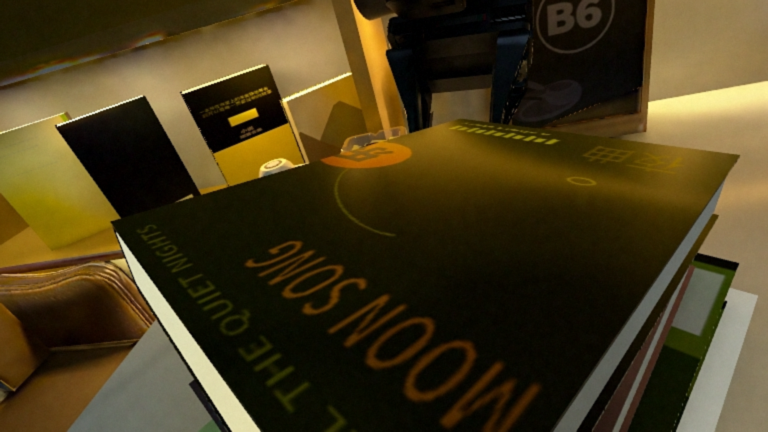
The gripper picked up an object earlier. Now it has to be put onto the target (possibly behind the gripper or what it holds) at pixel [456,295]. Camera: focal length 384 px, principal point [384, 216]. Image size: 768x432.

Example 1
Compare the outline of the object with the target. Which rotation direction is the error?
Clockwise

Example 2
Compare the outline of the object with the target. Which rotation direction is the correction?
Counterclockwise

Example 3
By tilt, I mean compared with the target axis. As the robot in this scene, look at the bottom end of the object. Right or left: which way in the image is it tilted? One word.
left

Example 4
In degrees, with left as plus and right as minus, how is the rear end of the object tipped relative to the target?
-10°

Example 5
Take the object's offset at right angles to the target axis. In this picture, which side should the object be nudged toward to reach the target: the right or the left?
It should be nudged toward the left.

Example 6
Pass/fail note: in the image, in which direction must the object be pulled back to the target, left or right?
Left

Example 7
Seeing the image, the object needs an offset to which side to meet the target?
The left

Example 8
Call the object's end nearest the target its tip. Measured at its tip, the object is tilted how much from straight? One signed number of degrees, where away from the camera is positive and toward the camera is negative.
-7°

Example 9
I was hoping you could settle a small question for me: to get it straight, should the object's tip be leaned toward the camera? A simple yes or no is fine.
No

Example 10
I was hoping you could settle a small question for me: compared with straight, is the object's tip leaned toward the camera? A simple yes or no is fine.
Yes
